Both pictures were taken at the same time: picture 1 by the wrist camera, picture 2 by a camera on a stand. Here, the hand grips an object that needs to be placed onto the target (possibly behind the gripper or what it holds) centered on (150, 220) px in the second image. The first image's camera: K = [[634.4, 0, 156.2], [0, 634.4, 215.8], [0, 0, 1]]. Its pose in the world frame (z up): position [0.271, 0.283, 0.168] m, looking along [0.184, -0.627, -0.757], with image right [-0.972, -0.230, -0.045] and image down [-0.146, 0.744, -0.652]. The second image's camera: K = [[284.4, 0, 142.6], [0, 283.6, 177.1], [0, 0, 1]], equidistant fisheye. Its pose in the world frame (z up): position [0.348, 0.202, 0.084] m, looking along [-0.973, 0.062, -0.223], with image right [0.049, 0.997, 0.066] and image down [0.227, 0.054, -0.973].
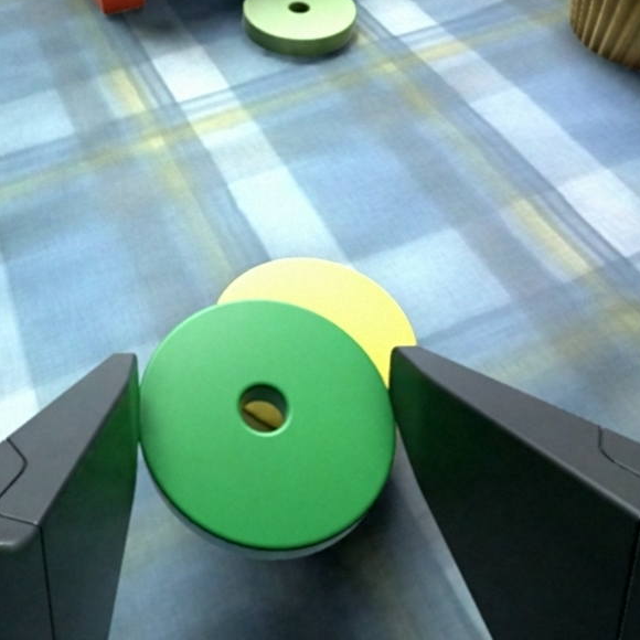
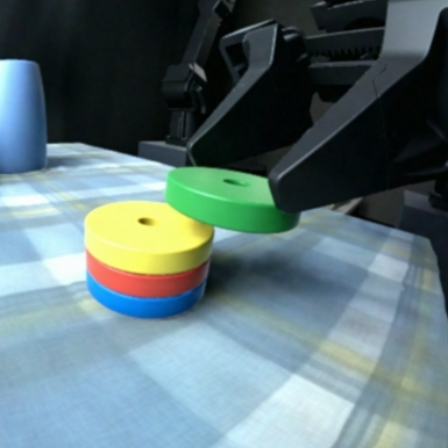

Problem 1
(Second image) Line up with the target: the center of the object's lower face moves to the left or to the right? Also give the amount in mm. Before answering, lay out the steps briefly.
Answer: Bottom at (232, 206), target at (150, 220)
Gap along the axis ≈ 8.8 mm
Pushed straight on, it lands at (227, 232)
Its miss has a component of 78.6 px to the right
Scale that way ≈ 3.08 px/mm
Offset = 78.6 / 3.08 = 25.5 mm
=> Left, 25.5 mm
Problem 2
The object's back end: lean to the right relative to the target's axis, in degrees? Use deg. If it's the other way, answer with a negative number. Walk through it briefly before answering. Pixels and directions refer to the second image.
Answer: Bottom at (232, 206)
10 mm back along its center line: (238, 175)
If it were straight, that would be at (236, 175)
The difference has a component of 1.5 px to the right
At about 3.21 px/mm, that's 1.5 / 3.21 = 0.5 mm
Its back end leans asin(0.5 / 10) = 3° that way, so its bottom points to the left
=> 3
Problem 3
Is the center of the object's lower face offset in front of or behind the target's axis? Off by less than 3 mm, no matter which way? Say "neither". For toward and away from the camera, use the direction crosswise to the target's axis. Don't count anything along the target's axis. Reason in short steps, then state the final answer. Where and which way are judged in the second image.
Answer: The second image: bottom at (232, 206), target at (150, 220)
The first image: bottom at (260, 424), target at (311, 339)
Let g be the gap along the axis, d the offset away from the second image's camera, and s the offset to the right in the second image
s ≈ 25.6 mm
In the second image it looks 6.1 mm out along the axis: 0.93 g + 0.36 d - 0.05 s = 6.1
In the first image it looks -4.6 mm across the axis (right is positive): 1.0 d - 0.1 s = -4.6
Solving: g = 8.7 mm, d = -2.0 mm
=> neither
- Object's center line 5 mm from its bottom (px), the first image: (262, 414)
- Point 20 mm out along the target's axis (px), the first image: (326, 285)
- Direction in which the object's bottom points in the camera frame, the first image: [0.06, 0.62, 0.79]
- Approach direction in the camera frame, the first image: [0.05, 0.65, 0.76]
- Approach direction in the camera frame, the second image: [-0.07, 0.97, 0.22]
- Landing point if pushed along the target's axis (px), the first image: (256, 443)
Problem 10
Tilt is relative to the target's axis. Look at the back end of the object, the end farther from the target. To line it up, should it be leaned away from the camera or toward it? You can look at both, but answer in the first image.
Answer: Away
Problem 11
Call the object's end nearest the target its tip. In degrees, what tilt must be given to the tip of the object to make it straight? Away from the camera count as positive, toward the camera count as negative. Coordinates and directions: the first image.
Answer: -3°
